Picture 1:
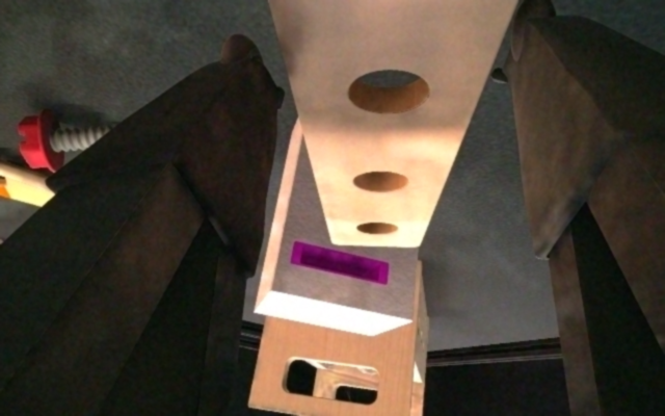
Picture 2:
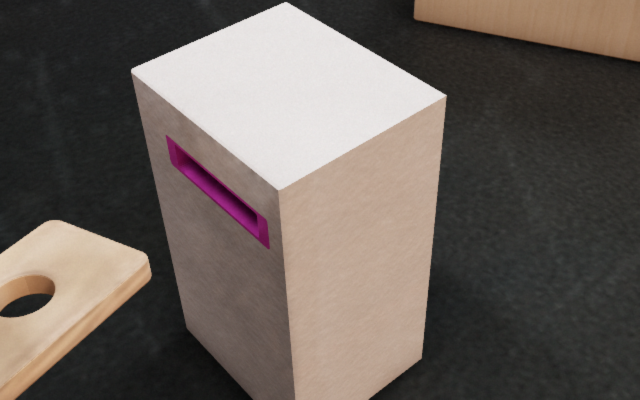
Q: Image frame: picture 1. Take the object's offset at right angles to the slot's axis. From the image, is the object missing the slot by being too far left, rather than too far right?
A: No
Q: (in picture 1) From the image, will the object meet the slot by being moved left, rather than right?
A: Yes
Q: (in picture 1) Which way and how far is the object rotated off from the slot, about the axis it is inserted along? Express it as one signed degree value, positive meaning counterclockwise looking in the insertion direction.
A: +6°
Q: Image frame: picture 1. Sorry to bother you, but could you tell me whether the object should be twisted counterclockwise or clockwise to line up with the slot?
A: Clockwise
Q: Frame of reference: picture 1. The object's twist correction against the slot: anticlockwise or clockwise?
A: The twist correction is clockwise.
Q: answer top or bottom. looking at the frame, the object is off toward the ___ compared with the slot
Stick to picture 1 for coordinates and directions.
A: top
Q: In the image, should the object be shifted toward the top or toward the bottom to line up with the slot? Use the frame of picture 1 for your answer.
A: Toward the bottom
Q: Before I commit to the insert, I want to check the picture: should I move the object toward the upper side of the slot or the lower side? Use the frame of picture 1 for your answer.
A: Move it toward the lower side in the picture.
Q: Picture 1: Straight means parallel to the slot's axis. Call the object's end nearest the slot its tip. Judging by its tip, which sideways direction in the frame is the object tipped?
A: Right
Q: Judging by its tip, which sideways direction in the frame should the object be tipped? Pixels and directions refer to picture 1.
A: Left
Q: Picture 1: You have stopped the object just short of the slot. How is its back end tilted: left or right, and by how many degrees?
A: Left, 19°
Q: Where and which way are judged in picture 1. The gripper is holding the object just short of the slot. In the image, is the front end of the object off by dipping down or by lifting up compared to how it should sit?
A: up
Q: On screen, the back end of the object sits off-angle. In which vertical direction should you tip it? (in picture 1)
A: Up
